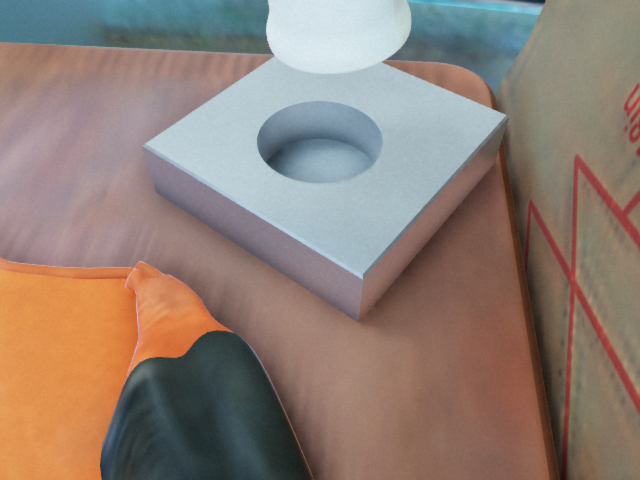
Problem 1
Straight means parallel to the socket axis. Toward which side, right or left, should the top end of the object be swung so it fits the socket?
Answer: right

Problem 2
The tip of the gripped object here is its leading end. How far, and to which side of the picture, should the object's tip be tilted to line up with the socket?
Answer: 7° to the left

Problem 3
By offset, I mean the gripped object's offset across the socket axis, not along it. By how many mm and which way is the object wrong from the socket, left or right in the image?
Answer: 4 mm right

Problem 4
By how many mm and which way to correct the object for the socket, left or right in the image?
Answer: 4 mm left

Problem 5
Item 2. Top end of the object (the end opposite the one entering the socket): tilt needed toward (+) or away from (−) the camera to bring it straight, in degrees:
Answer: -2°

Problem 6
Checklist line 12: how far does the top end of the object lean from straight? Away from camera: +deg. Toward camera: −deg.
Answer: -2°

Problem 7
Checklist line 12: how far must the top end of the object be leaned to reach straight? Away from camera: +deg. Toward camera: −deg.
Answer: 2°
